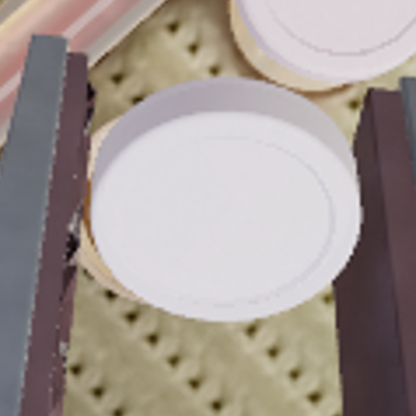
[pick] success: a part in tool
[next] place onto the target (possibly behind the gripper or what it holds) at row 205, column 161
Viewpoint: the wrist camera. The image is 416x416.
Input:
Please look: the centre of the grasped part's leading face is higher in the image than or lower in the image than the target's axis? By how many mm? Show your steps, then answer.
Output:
Leading end at [223, 185], target at [161, 205]
Gap along the axis ≈ 27.7 mm
Pushed straight on, it lands at [207, 192]
Its miss has a component of 13.3 px up in the image
Scale that way ≈ 9.27 px/mm
Offset = 13.3 / 9.27 = 1.4 mm
So: higher, 1.4 mm
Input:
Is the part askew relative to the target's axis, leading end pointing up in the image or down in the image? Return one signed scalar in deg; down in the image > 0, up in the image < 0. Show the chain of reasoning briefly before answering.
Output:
Leading end at [223, 185]
10 mm back along its center line: [225, 258]
If it were straight, that would be at [231, 181]
The difference has a component of 76.2 px down in the image
At about 11.98 px/mm, that's 76.2 / 11.98 = 6.4 mm
Its tail end leans asin(6.4 / 10) = 40° that way, so its leading end points up in the image
So: -40
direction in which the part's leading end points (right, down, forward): [0.06, -0.59, 0.81]
